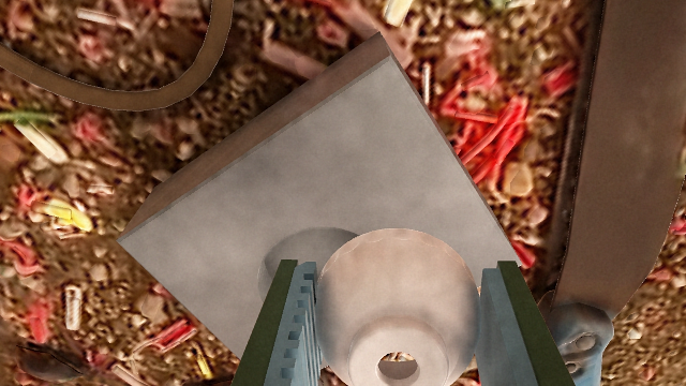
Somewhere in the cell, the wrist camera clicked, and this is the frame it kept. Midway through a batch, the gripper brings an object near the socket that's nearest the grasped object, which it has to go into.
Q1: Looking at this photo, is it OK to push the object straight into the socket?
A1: Not yet. Swing the object's tail end 5° to the right and 7° away from the viewer, pivoting on its leading end. Move the object 17.2 mm to the left and 15.1 mm away from the viewer. Then push it straight in.
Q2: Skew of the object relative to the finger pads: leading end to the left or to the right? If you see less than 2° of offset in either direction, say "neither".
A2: neither
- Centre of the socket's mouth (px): (323, 284)
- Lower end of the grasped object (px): (395, 300)
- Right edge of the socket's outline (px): (390, 281)
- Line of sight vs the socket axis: 37°
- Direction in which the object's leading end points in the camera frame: [0.08, -0.34, 0.94]
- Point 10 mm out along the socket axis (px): (323, 307)
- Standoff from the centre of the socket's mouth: 27.5 mm
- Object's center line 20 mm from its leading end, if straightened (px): (406, 370)
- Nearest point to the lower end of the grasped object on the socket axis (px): (321, 356)
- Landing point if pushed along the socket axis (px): (384, 234)
